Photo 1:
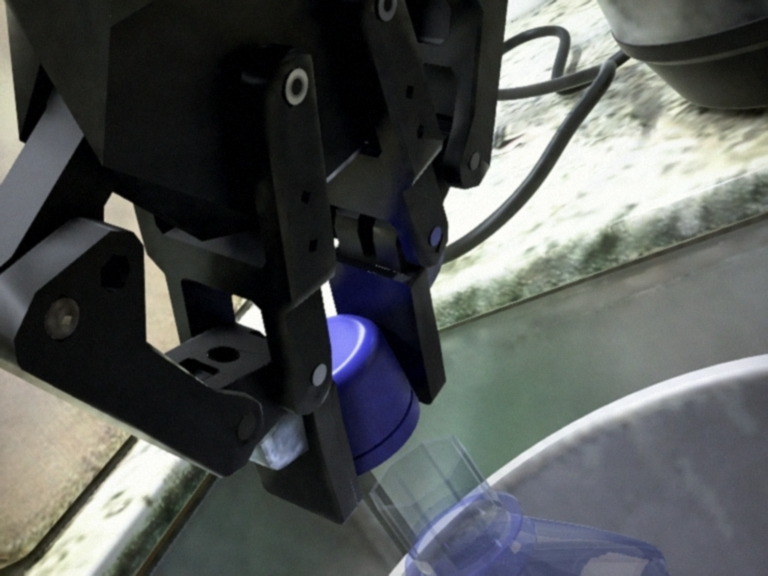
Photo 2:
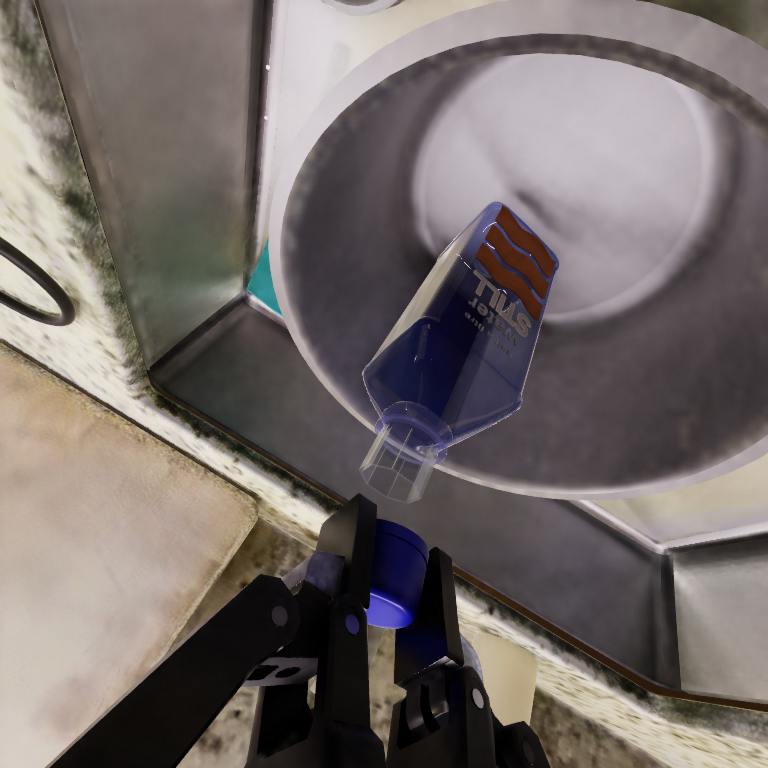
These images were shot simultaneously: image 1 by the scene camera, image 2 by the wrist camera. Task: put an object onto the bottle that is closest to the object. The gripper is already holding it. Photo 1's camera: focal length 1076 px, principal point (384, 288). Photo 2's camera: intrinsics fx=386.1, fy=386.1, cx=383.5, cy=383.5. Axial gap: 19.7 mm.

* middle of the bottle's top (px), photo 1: (416, 471)
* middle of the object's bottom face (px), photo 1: (354, 430)
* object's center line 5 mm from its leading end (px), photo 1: (345, 414)
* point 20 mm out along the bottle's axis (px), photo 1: (371, 405)
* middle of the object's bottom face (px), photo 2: (385, 543)
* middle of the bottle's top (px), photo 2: (389, 484)
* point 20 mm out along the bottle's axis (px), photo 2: (366, 531)
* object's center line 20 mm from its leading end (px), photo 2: (369, 601)
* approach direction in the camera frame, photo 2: [0.41, -0.68, 0.60]
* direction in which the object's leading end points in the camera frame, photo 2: [0.25, -0.62, 0.74]
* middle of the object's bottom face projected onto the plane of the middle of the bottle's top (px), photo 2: (406, 496)
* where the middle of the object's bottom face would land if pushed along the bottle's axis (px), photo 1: (400, 496)

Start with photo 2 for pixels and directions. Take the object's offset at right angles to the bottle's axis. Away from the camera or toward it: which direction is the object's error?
Away from the camera.

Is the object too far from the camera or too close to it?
Too far from the camera, by 3.2 mm.

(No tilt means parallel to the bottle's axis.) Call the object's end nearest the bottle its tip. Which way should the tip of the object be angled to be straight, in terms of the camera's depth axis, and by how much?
Toward the camera, 10°

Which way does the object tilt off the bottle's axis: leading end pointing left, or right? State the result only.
left

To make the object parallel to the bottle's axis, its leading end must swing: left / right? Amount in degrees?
right, 8 deg

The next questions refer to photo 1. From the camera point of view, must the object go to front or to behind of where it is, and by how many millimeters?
To behind, 5.4 mm
